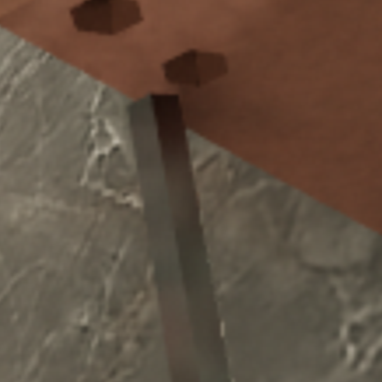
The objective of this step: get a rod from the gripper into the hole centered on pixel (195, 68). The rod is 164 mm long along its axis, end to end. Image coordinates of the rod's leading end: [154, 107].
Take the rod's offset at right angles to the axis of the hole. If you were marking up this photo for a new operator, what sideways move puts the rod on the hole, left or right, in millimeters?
Right, 3.9 mm

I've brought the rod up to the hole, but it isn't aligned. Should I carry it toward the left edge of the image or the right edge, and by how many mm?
The right edge, 3.9 mm

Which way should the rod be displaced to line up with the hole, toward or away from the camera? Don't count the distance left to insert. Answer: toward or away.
toward

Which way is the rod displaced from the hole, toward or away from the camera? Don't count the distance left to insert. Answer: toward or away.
away

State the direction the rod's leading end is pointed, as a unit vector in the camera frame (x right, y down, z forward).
[-0.18, -0.77, 0.62]

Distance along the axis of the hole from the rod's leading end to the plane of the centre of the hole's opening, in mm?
2.2 mm

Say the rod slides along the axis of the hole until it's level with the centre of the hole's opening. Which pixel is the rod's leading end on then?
[152, 85]

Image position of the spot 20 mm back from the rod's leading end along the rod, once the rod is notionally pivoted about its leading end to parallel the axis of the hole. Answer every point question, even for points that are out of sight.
[176, 332]

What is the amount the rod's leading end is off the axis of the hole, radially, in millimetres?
4.4 mm
